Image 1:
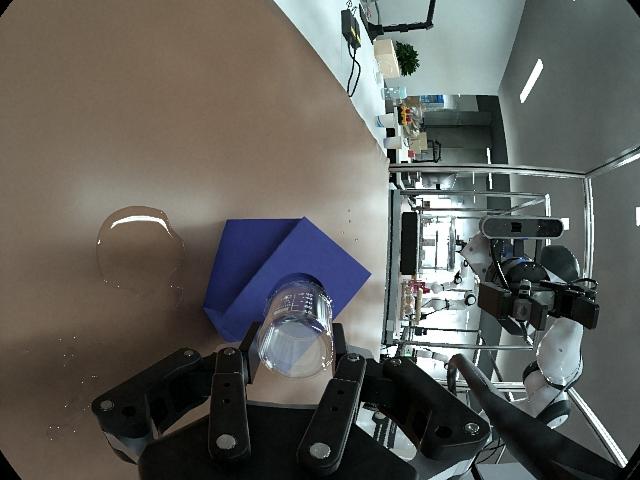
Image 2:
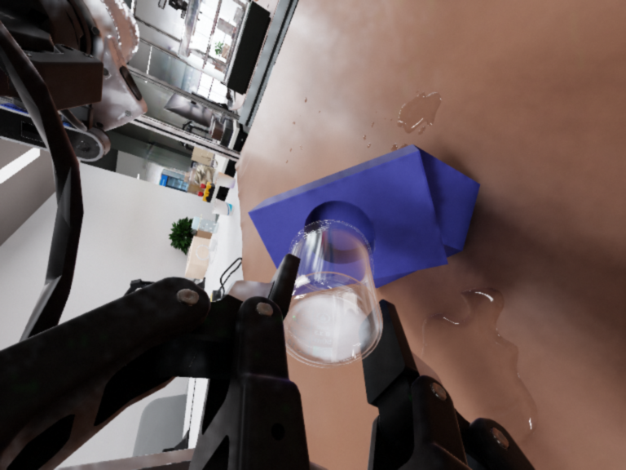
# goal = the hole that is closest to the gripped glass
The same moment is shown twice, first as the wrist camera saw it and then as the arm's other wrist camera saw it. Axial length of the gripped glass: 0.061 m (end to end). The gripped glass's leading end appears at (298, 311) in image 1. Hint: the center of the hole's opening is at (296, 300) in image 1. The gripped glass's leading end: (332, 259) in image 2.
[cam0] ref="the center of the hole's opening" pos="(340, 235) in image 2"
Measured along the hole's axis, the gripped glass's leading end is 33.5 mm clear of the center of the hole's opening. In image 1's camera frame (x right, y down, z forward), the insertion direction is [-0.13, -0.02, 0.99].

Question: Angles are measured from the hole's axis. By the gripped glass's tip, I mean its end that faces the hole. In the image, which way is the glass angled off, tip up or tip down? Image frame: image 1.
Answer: Tip up

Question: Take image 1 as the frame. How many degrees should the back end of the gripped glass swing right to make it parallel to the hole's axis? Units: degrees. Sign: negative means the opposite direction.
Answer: 7

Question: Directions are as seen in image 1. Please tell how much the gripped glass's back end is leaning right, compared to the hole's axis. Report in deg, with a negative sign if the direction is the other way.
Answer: -7
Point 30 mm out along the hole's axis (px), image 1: (298, 309)
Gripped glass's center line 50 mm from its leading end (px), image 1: (292, 343)
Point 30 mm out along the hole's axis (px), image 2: (333, 256)
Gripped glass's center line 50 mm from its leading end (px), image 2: (331, 317)
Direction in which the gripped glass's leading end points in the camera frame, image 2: [0.08, -0.40, 0.91]
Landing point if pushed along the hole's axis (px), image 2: (339, 235)
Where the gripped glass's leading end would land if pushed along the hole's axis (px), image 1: (296, 300)
